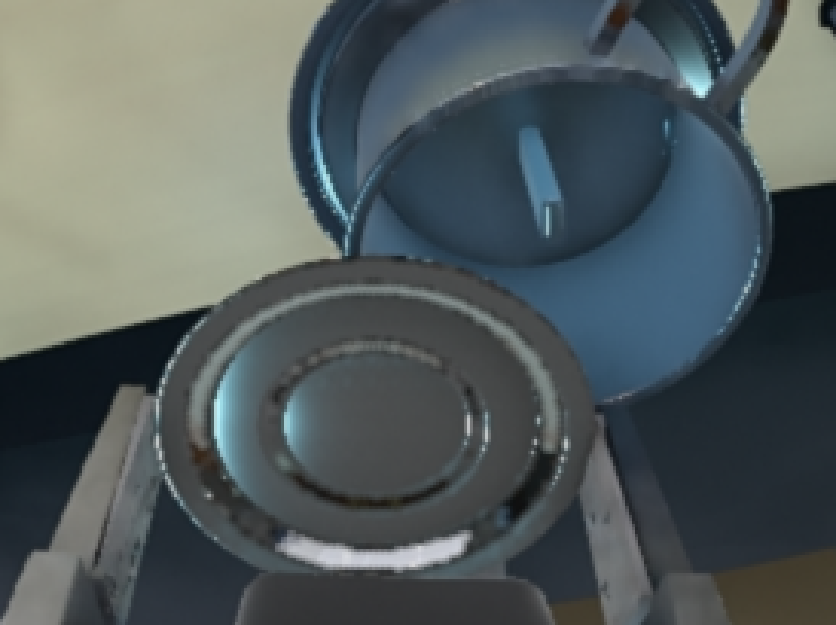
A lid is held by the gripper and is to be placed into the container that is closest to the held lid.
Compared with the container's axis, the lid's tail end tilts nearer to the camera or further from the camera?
nearer
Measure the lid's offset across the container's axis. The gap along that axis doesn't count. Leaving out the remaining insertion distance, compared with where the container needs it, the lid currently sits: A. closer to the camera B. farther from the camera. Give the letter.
B
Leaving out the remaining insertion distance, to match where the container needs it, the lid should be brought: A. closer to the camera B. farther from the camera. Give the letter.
A
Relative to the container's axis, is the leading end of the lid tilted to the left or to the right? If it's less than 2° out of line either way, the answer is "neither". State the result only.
neither
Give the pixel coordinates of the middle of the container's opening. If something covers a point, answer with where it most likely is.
[564, 271]
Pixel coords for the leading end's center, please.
[374, 426]
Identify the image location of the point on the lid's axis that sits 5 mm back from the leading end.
[374, 445]
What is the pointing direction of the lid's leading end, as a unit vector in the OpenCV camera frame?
[0.01, -0.61, 0.79]
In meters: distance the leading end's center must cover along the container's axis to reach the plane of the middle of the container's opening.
0.007 m
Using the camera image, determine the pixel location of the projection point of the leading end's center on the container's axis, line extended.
[573, 299]
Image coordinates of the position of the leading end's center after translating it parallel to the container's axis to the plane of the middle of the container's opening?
[374, 396]
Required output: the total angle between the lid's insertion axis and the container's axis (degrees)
8°
